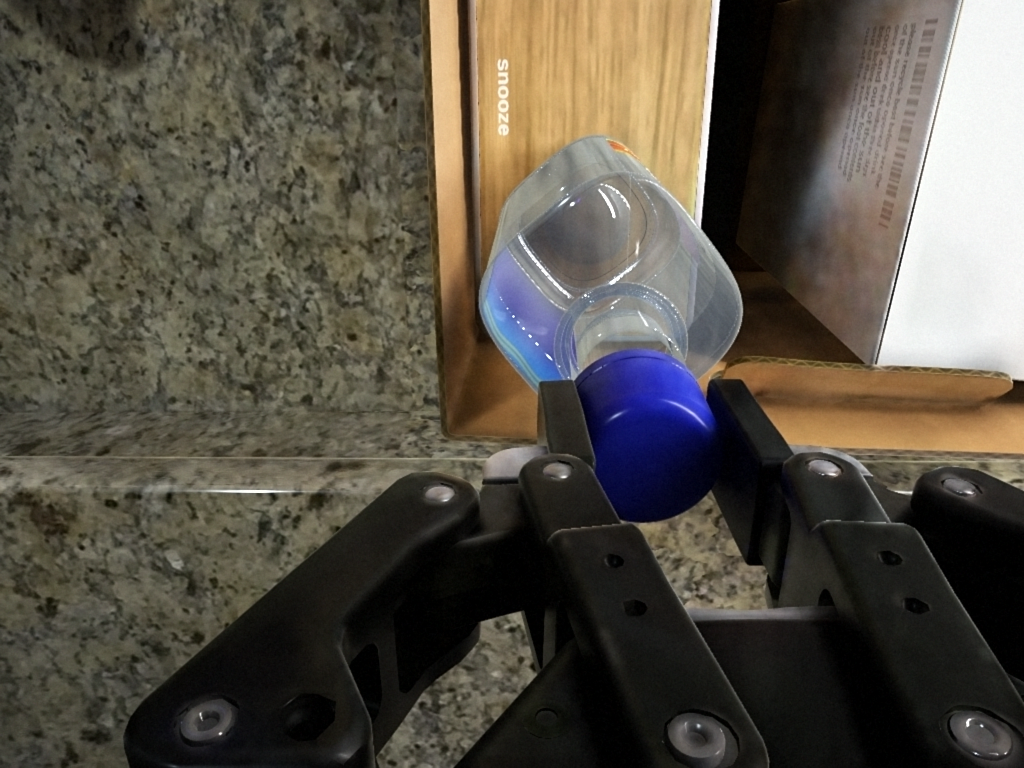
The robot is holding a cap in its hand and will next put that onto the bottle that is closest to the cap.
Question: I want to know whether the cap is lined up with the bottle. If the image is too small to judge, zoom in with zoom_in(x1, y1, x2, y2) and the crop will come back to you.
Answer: zoom_in(520, 320, 760, 560)
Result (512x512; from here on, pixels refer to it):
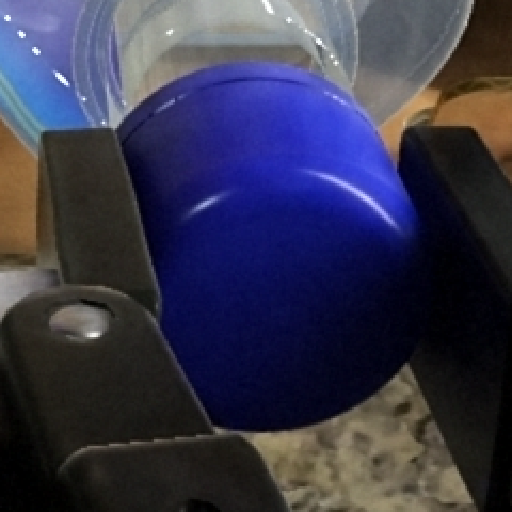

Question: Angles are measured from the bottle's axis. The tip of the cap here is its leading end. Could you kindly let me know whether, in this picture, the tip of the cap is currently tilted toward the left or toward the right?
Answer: The tip is tilted toward the left.

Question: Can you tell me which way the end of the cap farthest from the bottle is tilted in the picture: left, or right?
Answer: Right

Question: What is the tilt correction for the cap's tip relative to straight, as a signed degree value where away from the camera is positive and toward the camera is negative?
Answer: +6°

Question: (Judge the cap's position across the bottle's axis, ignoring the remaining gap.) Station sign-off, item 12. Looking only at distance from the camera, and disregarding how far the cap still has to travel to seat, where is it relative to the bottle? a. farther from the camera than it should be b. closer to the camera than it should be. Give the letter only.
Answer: a

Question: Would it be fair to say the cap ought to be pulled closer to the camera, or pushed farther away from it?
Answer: pulled
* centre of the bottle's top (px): (232, 125)
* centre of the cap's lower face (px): (239, 195)
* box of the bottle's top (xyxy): [110, 9, 357, 236]
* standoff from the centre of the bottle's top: 4.1 mm
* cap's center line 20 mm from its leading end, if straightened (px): (261, 285)
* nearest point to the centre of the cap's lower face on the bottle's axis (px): (236, 140)
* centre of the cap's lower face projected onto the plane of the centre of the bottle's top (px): (235, 179)
